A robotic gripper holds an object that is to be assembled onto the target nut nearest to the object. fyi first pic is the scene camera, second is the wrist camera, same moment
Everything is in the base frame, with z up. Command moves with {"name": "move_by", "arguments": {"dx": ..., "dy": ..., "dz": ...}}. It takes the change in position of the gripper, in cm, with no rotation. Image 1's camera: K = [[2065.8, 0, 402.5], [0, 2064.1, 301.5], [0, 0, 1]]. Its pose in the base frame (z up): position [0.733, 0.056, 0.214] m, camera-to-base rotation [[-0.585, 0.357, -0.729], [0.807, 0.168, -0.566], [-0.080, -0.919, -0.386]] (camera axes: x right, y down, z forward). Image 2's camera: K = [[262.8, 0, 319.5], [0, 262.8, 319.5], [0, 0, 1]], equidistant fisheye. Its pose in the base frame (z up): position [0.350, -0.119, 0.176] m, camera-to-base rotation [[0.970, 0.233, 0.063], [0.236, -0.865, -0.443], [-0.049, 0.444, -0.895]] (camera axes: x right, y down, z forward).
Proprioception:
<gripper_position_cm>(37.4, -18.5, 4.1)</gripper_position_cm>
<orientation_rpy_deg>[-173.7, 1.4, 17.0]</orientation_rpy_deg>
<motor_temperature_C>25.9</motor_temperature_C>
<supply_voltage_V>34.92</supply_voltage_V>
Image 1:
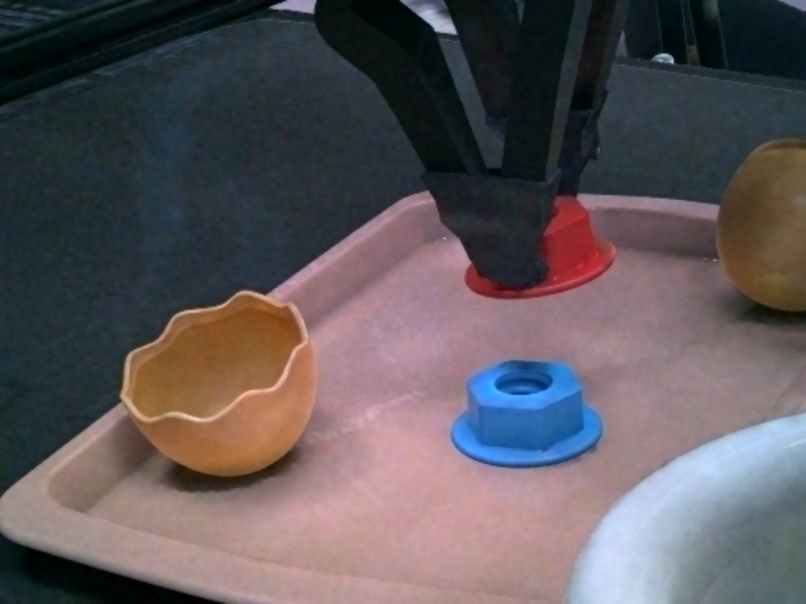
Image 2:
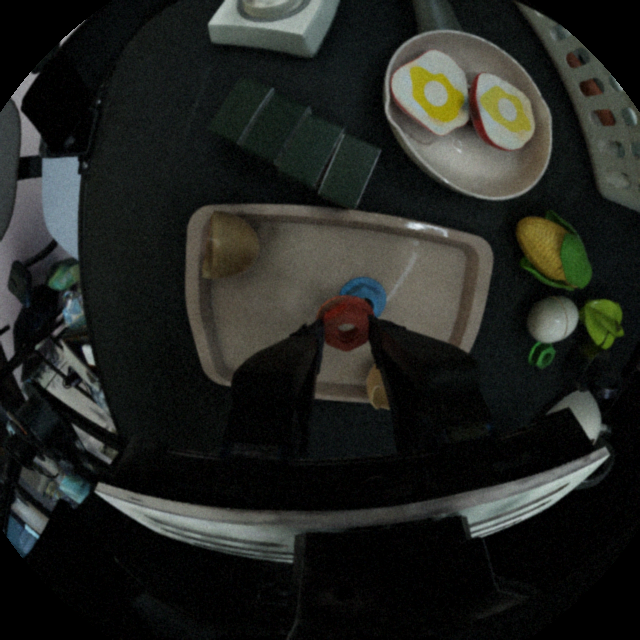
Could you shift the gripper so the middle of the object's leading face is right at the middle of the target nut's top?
{"name": "move_by", "arguments": {"dx": 1.3, "dy": 0.2, "dz": -2.2}}
